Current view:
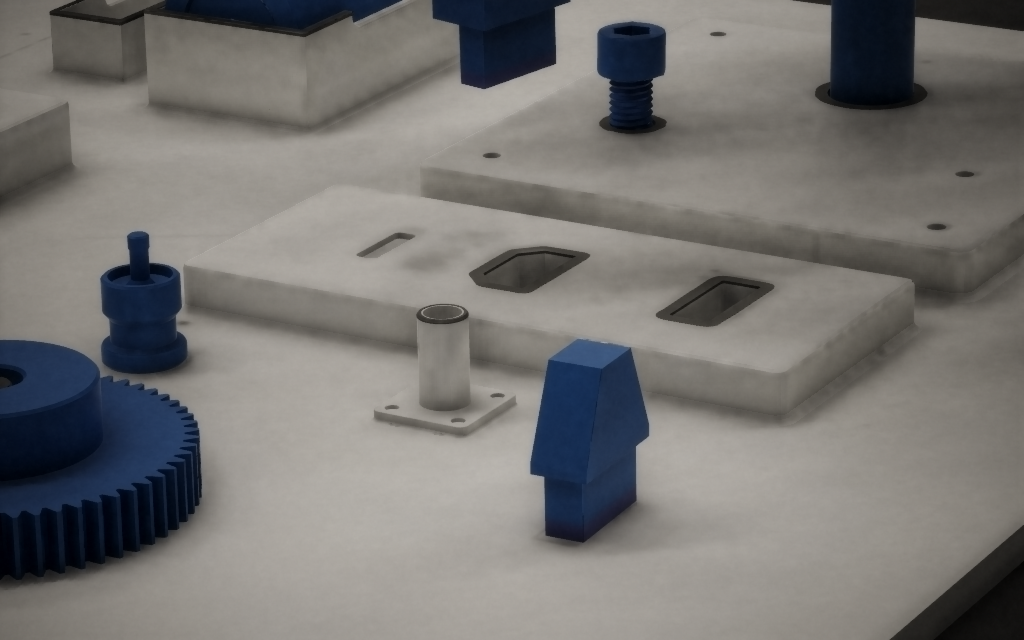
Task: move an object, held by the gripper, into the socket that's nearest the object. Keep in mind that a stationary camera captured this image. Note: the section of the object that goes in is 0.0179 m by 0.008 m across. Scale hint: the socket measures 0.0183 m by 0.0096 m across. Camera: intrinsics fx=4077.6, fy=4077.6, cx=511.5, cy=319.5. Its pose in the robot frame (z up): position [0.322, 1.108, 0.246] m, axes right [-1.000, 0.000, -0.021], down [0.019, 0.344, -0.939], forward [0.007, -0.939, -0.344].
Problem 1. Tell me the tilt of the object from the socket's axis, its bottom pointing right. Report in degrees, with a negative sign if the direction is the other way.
0
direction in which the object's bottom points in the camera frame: [0.02, 0.93, 0.37]
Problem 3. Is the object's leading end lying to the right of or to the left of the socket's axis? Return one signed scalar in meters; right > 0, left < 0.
-0.0029
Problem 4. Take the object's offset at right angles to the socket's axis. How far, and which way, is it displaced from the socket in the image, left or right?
2.9 mm left
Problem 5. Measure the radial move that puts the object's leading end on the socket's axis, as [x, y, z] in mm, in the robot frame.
[-2.9, 3.3, 0.0]
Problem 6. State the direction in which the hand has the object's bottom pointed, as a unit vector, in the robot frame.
[0.00, -0.03, -1.00]
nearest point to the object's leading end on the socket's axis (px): (520, 78)
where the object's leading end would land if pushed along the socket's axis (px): (507, 261)
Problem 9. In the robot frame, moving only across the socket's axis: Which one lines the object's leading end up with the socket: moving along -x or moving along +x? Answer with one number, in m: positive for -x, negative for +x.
0.0029
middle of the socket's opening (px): (524, 267)
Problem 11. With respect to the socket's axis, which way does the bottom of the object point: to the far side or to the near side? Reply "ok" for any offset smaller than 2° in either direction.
ok
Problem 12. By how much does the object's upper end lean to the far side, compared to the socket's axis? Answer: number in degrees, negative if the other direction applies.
-1
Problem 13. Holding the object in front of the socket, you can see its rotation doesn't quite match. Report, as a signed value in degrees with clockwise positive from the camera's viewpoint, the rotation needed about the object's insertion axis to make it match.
-14 degrees
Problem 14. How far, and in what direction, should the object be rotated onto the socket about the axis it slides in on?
14 degrees counterclockwise
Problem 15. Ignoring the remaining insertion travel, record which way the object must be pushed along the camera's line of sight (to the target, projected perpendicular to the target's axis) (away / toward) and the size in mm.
Toward, 3.3 mm
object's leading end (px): (503, 72)
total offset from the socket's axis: 0.0044 m
